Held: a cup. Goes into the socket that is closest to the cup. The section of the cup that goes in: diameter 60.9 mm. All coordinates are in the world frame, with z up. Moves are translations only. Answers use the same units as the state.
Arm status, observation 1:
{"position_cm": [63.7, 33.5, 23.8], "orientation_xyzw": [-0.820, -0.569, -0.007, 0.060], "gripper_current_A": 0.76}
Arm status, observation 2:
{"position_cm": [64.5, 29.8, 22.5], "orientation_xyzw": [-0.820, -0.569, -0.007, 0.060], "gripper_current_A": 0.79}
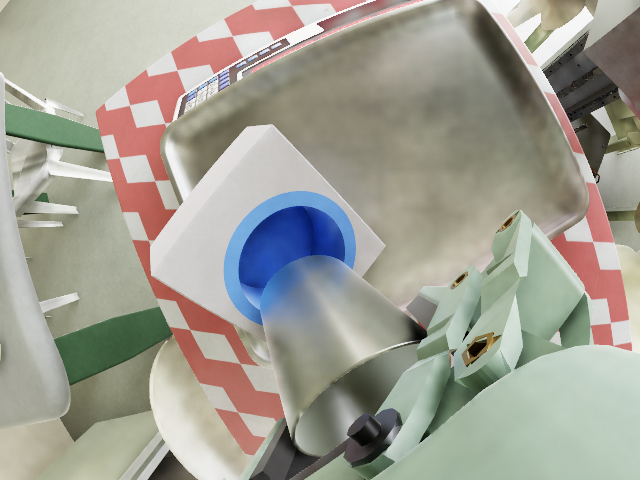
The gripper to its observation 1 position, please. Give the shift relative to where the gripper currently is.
[-0.8, 3.7, 1.3]
